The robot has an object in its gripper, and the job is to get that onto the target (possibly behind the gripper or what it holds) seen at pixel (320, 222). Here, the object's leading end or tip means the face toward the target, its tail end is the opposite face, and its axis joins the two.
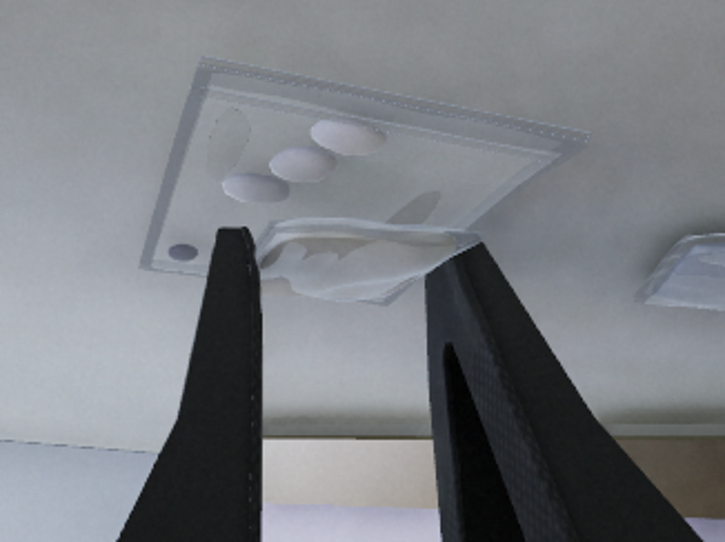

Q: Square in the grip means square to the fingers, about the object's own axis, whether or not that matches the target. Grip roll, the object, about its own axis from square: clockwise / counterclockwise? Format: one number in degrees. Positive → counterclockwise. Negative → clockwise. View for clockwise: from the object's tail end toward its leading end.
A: -5
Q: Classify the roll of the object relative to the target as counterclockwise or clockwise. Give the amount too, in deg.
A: counterclockwise, 2°
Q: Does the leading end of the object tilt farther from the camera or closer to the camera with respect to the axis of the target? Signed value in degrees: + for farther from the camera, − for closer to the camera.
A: -7
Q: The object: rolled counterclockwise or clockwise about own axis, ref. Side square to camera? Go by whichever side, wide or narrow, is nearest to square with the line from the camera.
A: clockwise
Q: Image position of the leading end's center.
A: [340, 246]
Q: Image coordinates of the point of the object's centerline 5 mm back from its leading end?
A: [341, 280]
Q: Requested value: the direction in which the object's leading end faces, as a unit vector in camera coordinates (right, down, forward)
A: [0.00, -0.93, 0.36]
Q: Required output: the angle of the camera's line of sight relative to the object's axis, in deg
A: 77°
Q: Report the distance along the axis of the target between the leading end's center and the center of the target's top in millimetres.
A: 3.8 mm
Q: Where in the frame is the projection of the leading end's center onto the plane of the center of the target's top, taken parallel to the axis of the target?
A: [341, 222]
